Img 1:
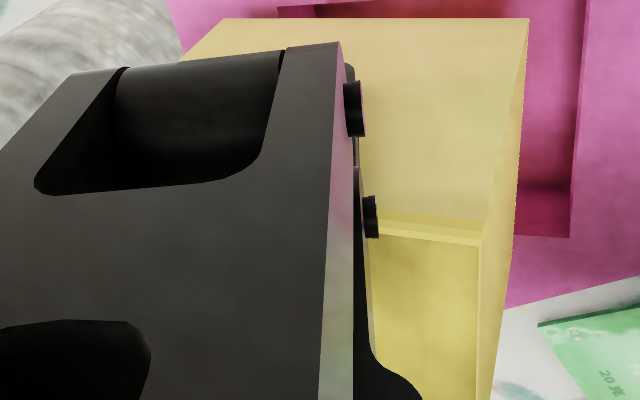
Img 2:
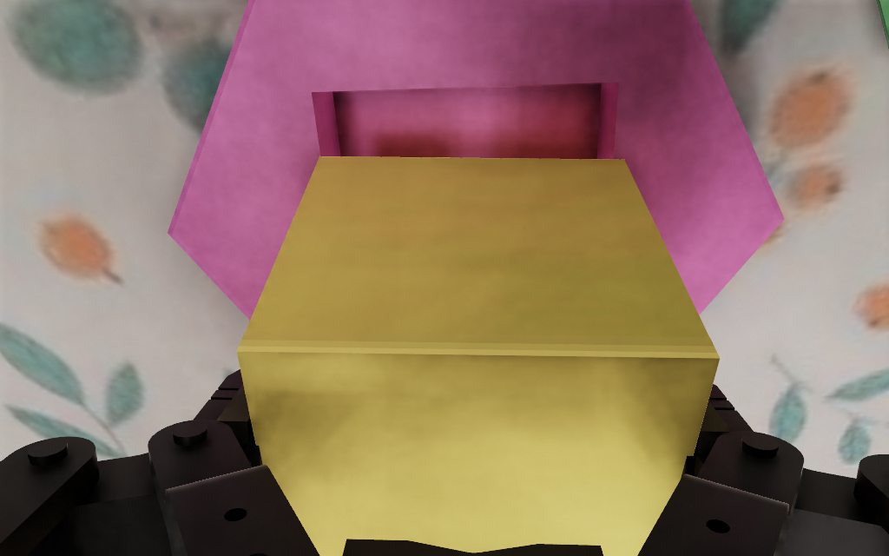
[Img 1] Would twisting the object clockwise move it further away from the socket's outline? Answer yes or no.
Yes
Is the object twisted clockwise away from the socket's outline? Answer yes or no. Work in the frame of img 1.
Yes
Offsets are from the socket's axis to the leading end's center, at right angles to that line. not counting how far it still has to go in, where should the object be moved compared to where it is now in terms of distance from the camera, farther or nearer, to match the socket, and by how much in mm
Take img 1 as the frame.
nearer, 5.1 mm
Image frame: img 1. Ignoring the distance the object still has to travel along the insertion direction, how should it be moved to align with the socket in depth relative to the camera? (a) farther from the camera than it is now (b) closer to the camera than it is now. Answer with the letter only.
b
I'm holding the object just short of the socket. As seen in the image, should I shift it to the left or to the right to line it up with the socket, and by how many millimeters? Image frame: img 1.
To the right, 11.6 mm
